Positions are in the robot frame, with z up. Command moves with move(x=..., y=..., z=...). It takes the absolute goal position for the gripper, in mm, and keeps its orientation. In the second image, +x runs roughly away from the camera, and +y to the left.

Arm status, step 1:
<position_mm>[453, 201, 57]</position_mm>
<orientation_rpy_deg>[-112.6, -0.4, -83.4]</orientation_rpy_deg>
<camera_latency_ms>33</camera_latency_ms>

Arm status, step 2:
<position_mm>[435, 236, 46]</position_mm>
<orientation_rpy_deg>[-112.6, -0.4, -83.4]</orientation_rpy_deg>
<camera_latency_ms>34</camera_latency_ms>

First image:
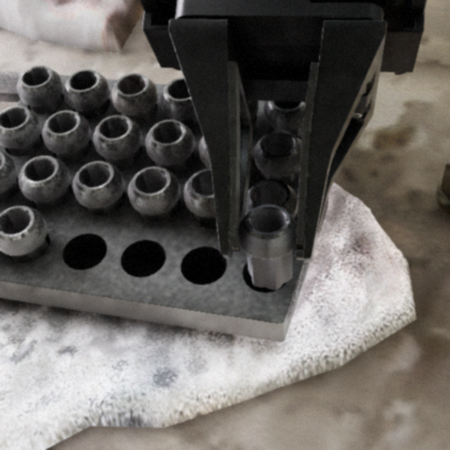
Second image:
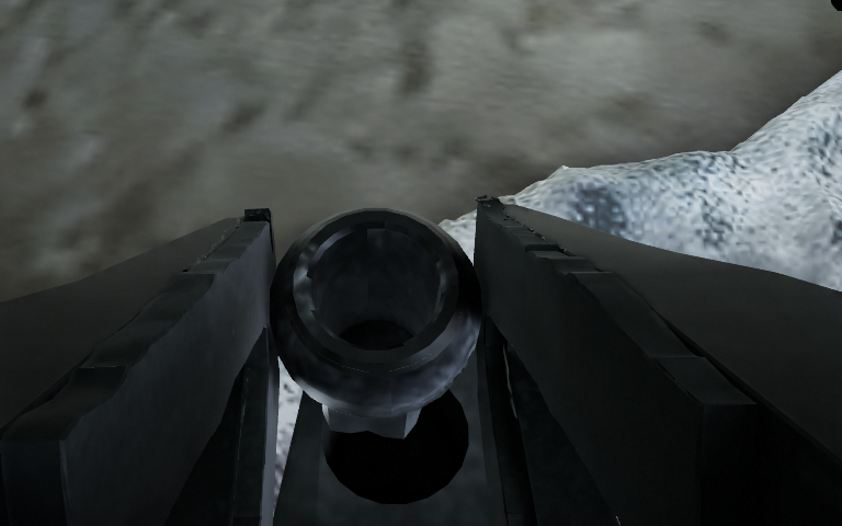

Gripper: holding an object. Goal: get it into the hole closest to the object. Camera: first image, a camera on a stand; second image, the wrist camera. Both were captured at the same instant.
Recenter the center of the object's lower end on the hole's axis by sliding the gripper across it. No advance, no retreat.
move(x=430, y=233, z=46)
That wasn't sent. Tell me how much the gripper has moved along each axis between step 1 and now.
[-18, 35, -11]
